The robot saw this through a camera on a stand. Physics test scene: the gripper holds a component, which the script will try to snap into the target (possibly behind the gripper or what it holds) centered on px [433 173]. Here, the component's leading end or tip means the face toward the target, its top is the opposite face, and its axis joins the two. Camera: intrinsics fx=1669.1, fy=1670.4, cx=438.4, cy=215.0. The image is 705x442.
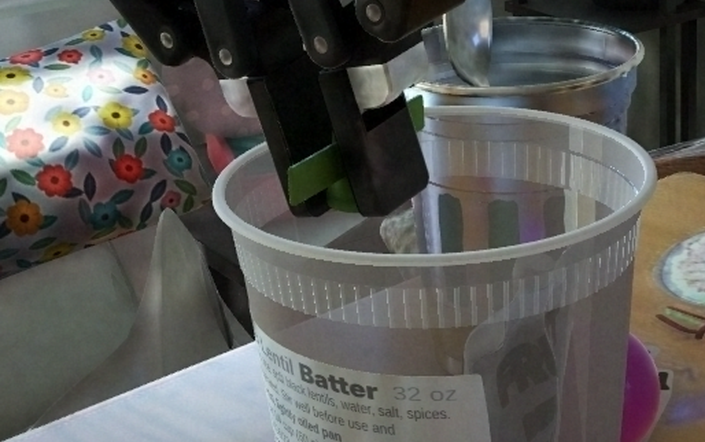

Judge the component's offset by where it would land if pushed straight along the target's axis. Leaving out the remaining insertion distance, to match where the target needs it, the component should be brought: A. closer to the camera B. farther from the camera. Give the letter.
B
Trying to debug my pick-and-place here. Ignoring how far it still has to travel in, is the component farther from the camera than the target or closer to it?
Closer
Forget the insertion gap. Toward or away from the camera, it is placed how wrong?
Too much toward the camera
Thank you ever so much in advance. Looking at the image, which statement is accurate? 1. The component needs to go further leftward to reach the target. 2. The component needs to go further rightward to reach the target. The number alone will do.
2
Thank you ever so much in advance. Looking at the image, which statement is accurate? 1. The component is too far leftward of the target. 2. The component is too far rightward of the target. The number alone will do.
1
